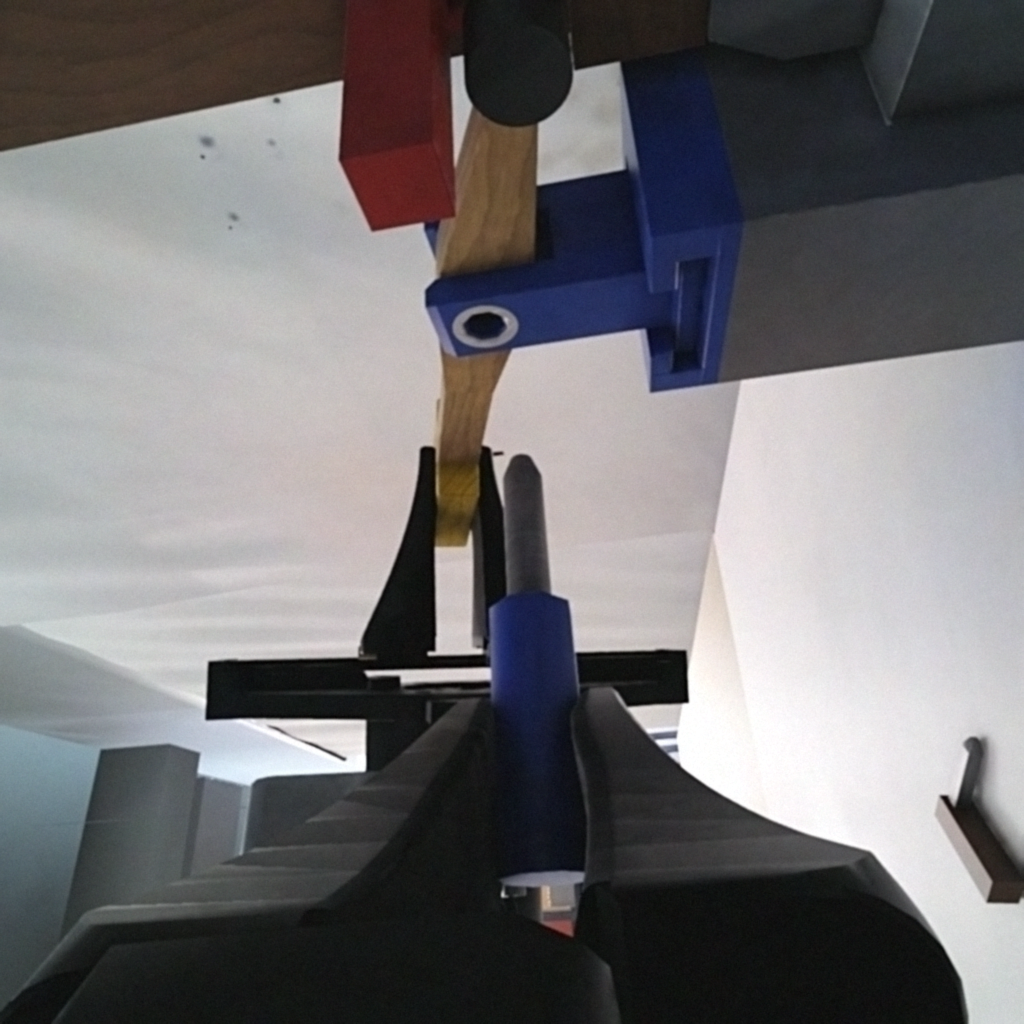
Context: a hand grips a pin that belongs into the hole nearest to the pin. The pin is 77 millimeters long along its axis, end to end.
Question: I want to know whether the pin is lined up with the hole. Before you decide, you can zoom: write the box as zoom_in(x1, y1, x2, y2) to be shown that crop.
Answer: zoom_in(270, 220, 670, 620)
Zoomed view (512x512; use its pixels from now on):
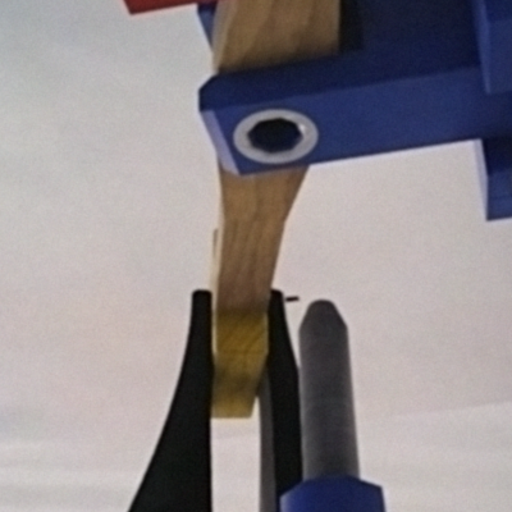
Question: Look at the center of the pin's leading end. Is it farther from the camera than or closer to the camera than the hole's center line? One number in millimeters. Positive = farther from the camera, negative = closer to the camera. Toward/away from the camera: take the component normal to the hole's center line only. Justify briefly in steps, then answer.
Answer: Leading end at [321, 306], hole at [275, 137]
Gap along the axis ≈ 36.8 mm
Pushed straight in, it lands at [305, 120]
Its miss has a component of 13.9 px closer to the camera
Scale that way ≈ 3.62 px/mm
Offset = 13.9 / 3.62 = 3.8 mm
=> -3.8
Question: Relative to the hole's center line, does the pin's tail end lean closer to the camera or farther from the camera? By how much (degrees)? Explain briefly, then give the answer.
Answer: If it were straight, the pin would be seen about 63° from end-on
It's seen about 51° from end-on
Its tail end leans 63 - 51 = 12° closer to the camera, so its leading end points farther from the camera
=> closer, 12°
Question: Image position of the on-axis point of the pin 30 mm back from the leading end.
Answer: [331, 472]
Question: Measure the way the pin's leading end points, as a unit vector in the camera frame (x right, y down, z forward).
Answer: [-0.04, -0.82, 0.57]
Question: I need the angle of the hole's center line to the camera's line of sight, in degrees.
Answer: 52°
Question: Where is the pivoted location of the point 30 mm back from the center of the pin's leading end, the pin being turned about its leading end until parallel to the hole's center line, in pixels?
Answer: [337, 488]
